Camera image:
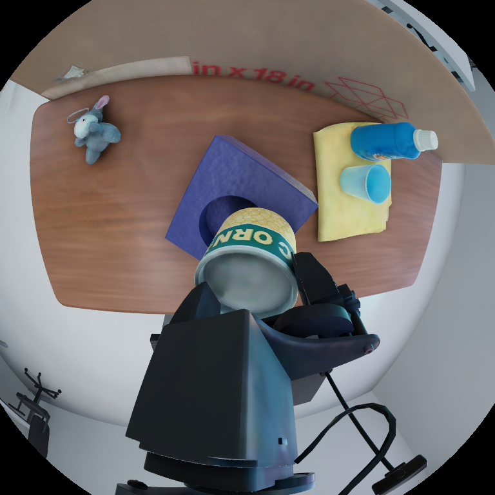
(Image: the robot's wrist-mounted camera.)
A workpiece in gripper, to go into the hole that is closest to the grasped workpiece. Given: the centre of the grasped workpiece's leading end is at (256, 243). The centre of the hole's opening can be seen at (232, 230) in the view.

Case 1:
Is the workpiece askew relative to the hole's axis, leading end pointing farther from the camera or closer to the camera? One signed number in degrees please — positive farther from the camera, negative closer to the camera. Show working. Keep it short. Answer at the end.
If it were straight, the workpiece would be seen about 31° from end-on
It's seen about 32° from end-on
Its tail end leans 32 - 31 = 1° farther from the camera, so its leading end points closer to the camera
Answer: -1

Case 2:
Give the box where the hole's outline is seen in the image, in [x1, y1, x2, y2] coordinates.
[198, 195, 269, 260]

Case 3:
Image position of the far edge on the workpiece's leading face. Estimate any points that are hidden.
(244, 270)

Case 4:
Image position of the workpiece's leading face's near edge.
(271, 210)

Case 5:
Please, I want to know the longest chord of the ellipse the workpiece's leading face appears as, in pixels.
77

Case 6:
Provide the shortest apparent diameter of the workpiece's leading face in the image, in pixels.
65

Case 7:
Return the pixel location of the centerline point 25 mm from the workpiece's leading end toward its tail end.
(252, 261)

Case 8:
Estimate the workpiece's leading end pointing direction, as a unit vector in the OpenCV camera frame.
[0.16, -0.54, 0.83]

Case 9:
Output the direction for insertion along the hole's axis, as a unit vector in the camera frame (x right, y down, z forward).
[0.17, -0.51, 0.84]

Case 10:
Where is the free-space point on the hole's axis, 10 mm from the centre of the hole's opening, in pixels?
(230, 235)

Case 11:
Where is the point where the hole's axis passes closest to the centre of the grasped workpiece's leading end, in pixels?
(228, 239)

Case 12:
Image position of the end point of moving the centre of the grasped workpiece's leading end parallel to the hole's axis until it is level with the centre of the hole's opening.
(258, 234)
